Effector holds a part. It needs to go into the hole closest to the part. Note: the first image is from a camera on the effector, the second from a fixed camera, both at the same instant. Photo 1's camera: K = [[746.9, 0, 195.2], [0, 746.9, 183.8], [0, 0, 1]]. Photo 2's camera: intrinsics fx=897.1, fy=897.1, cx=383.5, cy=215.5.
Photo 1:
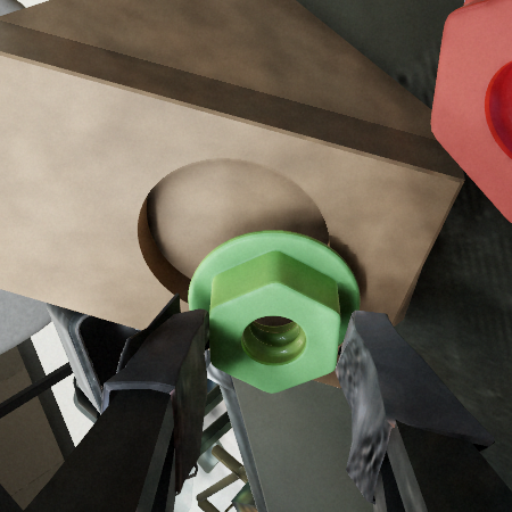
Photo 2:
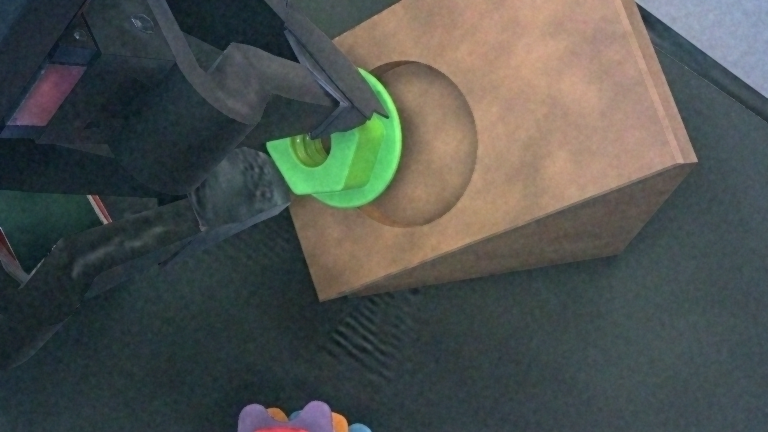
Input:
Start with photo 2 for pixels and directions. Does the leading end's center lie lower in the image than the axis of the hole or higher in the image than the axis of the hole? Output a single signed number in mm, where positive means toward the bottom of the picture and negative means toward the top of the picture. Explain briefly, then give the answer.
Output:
Leading end at (343, 136), hole at (401, 144)
Gap along the axis ≈ 5.2 mm
Pushed straight in, it lands at (355, 136)
Its miss has a component of 8.6 px toward the top of the picture
Scale that way ≈ 4.15 px/mm
Offset = 8.6 / 4.15 = 2.1 mm
So: -2.1
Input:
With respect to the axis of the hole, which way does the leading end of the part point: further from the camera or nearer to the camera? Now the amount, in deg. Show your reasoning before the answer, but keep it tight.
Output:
If it were straight, the part would be seen about 33° from end-on
It's seen about 37° from end-on
Its tail end leans 37 - 33 = 4° further from the camera, so its leading end points nearer to the camera
So: nearer, 4 degrees
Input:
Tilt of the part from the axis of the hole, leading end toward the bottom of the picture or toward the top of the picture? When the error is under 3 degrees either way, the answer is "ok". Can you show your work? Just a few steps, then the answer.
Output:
Leading end at (343, 136)
10 mm back along its center line: (317, 139)
If it were straight, that would be at (320, 136)
The difference has a component of 3.8 px toward the bottom of the picture
At about 4.34 px/mm, that's 3.8 / 4.34 = 0.9 mm
Its tail end leans asin(0.9 / 10) = 5° that way, so its leading end points toward the top of the picture
So: up
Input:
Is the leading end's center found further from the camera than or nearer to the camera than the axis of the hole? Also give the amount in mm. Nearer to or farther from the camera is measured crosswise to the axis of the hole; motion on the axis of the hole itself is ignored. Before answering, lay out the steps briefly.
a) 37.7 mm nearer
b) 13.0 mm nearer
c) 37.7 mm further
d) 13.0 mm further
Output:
Photo 2: leading end at (343, 136), hole at (401, 144)
Photo 1: leading end at (273, 298), hole at (231, 243)
Let g be the gap along the axis, d the offset away from photo 2's camera, and s the offset downward in photo 2
s ≈ -2.1 mm
In photo 2 it looks 13.8 mm out along the axis: 0.49 g + 0.87 d + 0.01 s = 13.8
In photo 1 it looks 11.0 mm across the axis (right is positive): 0.91 d + 0.41 s = 11.0
Solving: g = 5.1 mm, d = 13.0 mm
So: d
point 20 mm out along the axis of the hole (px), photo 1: (215, 306)
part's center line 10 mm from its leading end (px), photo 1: (273, 331)
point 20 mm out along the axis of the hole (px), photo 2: (356, 145)
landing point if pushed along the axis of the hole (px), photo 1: (275, 282)
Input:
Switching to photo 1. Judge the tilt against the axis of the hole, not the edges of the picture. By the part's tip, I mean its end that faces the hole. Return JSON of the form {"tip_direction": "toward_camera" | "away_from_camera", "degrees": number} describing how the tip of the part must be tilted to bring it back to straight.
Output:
{"tip_direction": "toward_camera", "degrees": 3}
